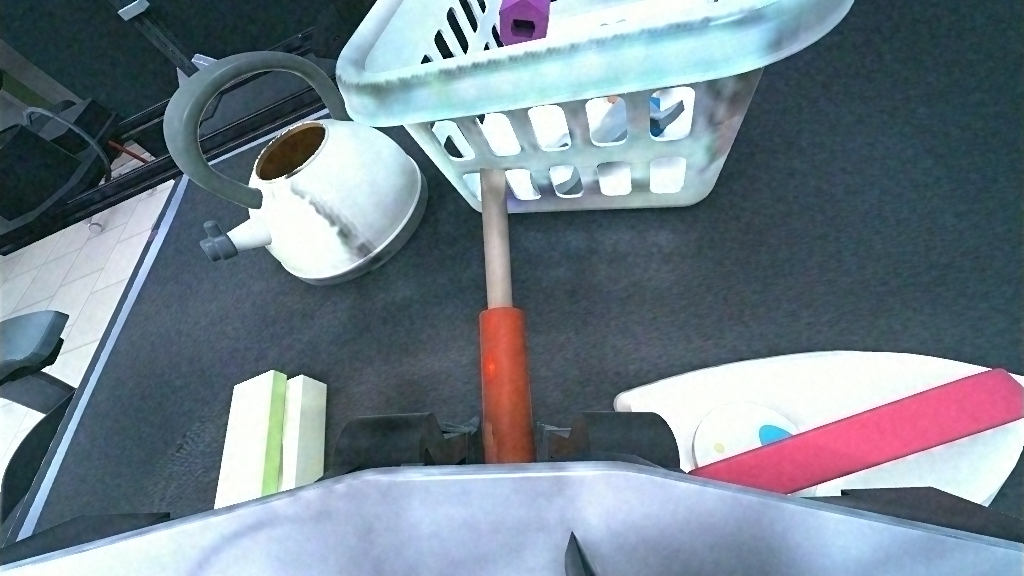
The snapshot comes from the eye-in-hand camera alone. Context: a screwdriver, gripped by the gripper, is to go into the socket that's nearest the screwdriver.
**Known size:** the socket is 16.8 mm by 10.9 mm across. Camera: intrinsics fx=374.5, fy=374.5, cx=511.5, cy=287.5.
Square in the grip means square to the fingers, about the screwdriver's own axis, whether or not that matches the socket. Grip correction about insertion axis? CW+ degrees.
-12°
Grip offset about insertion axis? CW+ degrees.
+12°
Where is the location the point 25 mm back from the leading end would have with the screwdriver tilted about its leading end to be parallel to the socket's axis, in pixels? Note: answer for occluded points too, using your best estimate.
(484, 207)
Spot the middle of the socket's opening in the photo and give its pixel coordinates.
(522, 28)
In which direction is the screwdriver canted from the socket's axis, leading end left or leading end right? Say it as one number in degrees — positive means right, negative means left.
-13
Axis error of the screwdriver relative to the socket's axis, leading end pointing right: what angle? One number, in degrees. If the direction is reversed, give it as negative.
-13
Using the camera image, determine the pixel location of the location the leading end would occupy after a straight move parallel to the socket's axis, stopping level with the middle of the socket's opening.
(523, 28)
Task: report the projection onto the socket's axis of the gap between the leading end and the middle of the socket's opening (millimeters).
134.7 mm
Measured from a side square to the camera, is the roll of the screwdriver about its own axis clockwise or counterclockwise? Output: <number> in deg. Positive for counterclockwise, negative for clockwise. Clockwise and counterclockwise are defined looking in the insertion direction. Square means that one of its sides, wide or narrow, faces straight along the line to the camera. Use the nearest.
-12
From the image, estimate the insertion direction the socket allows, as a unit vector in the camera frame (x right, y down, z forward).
[0.13, -0.87, 0.47]
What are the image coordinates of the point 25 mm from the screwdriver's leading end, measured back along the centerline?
(494, 211)
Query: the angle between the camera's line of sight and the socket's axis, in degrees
27°
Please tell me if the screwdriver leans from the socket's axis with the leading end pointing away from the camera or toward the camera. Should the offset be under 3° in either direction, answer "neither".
toward
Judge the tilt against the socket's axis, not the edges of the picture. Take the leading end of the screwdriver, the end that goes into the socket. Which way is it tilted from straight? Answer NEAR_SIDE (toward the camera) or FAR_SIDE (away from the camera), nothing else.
NEAR_SIDE
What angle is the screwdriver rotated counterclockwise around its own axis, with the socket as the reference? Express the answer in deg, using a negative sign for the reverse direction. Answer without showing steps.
-12
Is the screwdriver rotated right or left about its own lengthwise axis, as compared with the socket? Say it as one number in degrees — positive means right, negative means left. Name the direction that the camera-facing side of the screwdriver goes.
+12
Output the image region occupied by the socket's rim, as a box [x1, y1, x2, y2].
[510, 19, 534, 37]
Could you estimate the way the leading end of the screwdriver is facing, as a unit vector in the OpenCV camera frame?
[-0.07, -0.93, 0.36]
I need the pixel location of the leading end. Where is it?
(492, 170)
